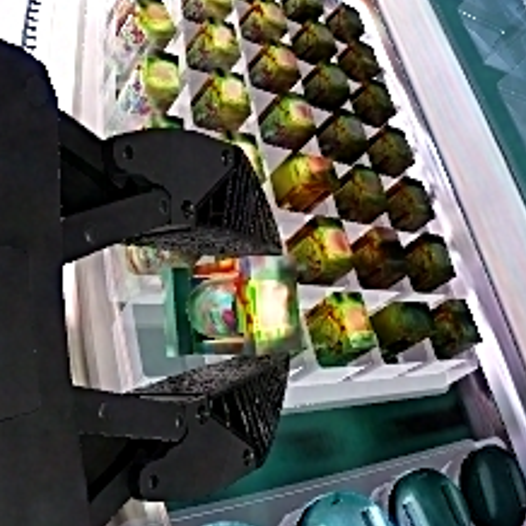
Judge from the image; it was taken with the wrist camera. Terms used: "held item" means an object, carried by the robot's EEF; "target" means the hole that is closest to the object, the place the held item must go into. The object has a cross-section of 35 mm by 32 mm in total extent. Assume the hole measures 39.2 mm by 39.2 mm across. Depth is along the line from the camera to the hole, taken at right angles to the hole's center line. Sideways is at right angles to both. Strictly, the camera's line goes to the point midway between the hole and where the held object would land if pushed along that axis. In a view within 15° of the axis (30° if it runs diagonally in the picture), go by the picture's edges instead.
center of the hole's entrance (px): (177, 332)
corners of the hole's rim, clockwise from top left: (129, 290), (207, 293), (224, 374), (143, 378)
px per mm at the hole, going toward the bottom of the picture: 2.2
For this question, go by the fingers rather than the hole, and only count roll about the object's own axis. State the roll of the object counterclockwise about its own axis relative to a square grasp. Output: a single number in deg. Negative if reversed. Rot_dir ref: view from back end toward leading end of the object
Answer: 0
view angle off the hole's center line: 35°
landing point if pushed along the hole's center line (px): (166, 340)
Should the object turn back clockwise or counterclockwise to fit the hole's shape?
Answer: clockwise
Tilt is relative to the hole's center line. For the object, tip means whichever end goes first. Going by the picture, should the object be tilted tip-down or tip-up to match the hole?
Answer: tip-down
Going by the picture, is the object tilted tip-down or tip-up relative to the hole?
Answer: tip-up
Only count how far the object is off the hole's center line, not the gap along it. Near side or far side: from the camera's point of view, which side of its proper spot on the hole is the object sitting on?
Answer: Near side
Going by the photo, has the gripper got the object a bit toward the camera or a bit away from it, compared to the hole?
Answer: A bit toward the camera, 7.0 mm.
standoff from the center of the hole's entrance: 31.1 mm
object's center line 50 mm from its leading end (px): (272, 304)
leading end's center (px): (195, 309)
